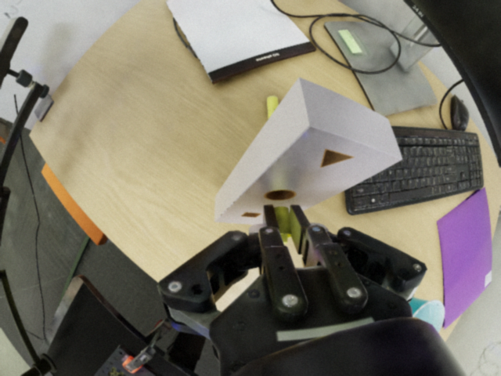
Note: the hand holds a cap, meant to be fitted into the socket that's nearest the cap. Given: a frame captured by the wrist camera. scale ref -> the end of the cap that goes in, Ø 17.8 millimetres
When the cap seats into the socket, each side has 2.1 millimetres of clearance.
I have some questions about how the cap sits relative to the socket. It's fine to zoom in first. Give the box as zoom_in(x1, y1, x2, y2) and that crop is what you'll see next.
zoom_in(230, 160, 330, 260)
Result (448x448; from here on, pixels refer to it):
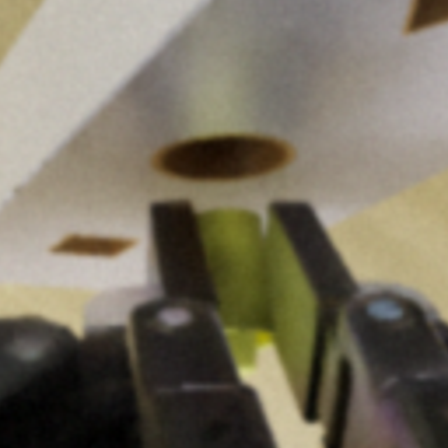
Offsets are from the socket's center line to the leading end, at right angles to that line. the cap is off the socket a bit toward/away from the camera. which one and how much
away, 15.1 mm
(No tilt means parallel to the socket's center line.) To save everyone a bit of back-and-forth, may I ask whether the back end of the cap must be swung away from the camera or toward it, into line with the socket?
Away
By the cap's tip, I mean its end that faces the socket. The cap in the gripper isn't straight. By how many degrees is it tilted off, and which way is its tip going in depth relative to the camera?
5°, tip away from the camera
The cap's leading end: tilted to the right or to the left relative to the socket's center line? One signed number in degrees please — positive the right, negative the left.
-1
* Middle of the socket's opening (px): [223, 159]
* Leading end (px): [222, 223]
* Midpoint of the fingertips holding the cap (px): [226, 252]
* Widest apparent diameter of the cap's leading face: 81 px
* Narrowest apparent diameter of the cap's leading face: 28 px
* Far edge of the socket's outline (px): [224, 179]
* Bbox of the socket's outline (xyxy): [159, 136, 287, 179]
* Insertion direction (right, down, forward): [-0.01, -0.93, 0.36]
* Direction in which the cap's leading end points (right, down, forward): [-0.01, -0.89, 0.45]
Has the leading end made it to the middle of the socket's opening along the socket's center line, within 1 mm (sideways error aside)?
No
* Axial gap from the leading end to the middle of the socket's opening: 7.0 mm
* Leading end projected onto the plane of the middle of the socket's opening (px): [220, 186]
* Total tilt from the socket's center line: 5 degrees
